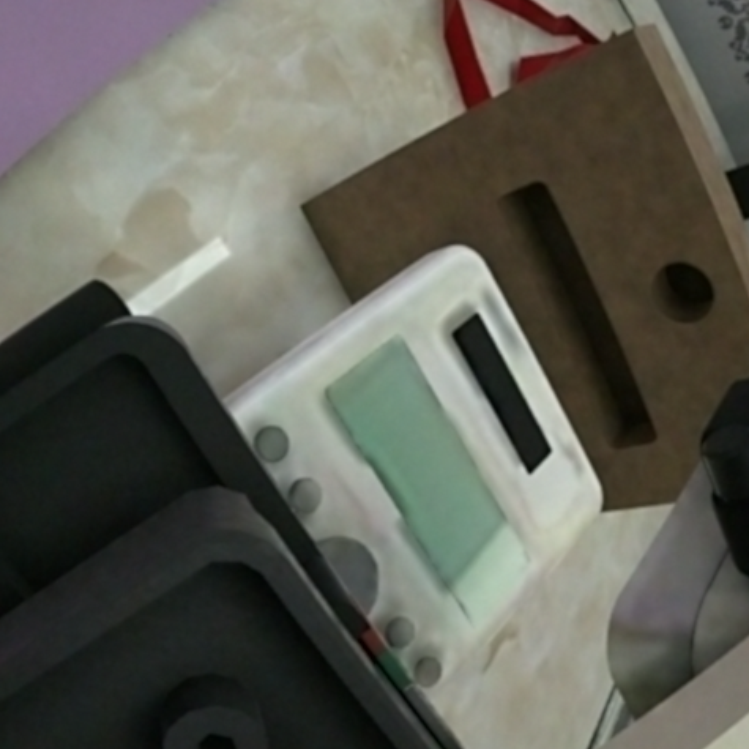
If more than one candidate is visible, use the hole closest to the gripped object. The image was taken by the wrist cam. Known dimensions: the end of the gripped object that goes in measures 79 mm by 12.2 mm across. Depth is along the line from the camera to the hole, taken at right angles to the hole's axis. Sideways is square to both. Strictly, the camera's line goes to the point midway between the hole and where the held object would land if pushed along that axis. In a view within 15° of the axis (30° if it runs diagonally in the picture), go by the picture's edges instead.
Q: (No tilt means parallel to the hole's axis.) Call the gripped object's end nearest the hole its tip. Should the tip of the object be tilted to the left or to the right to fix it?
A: The tip should be tilted to the left.
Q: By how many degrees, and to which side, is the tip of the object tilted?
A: 3° to the right
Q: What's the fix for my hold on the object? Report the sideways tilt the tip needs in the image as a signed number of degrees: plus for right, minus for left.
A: -3°
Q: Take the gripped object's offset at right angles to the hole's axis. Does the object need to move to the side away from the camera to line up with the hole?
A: Yes
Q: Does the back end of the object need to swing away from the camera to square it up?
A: No
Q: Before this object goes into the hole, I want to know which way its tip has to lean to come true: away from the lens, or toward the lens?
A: Away from the lens
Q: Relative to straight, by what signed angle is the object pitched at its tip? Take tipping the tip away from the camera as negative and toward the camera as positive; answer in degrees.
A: +14°
